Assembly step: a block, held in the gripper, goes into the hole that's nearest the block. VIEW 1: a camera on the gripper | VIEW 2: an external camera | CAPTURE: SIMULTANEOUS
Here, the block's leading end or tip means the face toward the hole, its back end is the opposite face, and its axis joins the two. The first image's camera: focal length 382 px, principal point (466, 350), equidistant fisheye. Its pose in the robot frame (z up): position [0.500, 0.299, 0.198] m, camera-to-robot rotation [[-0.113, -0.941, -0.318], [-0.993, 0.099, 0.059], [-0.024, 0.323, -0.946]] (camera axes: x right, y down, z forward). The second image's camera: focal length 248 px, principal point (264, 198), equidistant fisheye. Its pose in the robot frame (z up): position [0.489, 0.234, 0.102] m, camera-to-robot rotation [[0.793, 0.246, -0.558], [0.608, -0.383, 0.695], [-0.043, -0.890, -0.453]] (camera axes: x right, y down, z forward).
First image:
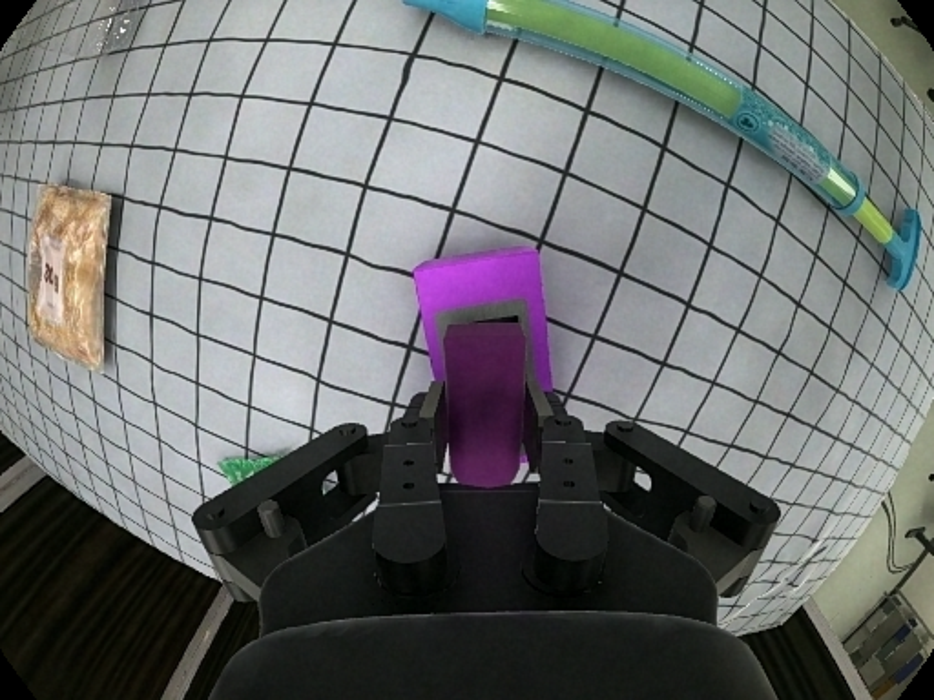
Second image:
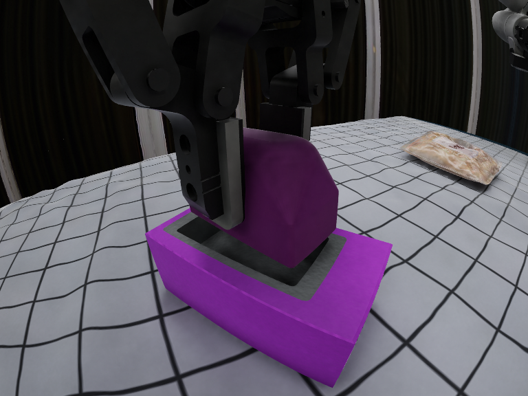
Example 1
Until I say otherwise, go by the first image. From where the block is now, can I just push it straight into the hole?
Not yet. Twist the block 8° anticlockwise, as seen from its back end. Shift the block 3.9 mm to the right and 2.2 mm further from the camera. Then push it straight in.
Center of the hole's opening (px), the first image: (492, 388)
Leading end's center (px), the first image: (484, 390)
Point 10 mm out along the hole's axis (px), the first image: (493, 398)
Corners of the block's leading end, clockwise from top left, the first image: (446, 322), (521, 322), (516, 449), (451, 449)
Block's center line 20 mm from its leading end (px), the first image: (484, 413)
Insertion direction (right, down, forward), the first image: [0.02, -0.32, 0.95]
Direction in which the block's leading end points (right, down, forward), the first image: [0.03, -0.34, 0.94]
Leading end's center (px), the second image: (257, 220)
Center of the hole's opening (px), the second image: (248, 235)
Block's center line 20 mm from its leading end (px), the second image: (253, 176)
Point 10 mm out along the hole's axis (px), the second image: (246, 215)
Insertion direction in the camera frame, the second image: [0.04, 0.89, 0.45]
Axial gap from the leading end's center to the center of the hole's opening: 6.8 mm
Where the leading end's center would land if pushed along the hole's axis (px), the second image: (257, 232)
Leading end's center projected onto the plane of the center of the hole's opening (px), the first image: (483, 384)
